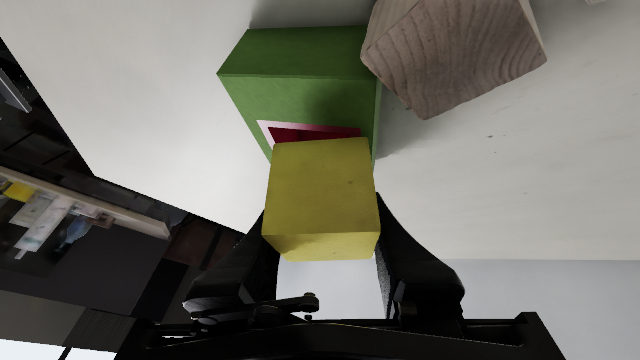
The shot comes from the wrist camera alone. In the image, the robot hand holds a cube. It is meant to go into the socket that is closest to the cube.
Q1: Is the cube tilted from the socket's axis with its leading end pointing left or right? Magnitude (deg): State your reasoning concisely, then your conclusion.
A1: Leading end at (323, 167)
50 mm back along its center line: (324, 233)
If it were straight, that would be at (305, 232)
The difference has a component of 18.5 px right
At about 1.59 px/mm, that's 18.5 / 1.59 = 11.6 mm
Its back end leans asin(11.6 / 50) = 13° that way, so its leading end points left
=> left, 13°
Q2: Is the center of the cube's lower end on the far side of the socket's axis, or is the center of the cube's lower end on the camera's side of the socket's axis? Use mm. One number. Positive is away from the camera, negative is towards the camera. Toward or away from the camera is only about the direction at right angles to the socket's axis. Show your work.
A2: Leading end at (323, 167), socket at (314, 156)
Gap along the axis ≈ 11.6 mm
Pushed straight in, it lands at (327, 154)
Its miss has a component of 5.7 px towards the camera
Scale that way ≈ 0.72 px/mm
Offset = 5.7 / 0.72 = 7.9 mm
=> -7.9
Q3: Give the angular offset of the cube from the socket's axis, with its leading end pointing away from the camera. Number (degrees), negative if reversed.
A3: +6
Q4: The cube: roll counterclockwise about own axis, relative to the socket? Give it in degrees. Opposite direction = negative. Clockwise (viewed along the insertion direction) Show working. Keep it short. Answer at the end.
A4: Across its leading end, its midline runs from (283, 169) to (364, 164)
Matched to the socket, that would run from (284, 170) to (365, 163)
So it's rolled about 2° clockwise
=> -2
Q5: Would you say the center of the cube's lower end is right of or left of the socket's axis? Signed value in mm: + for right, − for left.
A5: +9.0
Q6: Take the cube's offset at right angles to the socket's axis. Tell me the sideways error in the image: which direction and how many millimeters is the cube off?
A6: Right, 9.0 mm
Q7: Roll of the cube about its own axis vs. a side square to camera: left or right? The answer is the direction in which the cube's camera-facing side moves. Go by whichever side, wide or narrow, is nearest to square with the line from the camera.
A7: left
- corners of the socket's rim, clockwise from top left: (266, 126), (351, 133), (353, 180), (289, 172)
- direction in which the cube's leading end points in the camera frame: [0.00, -0.85, 0.53]
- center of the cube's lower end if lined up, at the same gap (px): (310, 168)
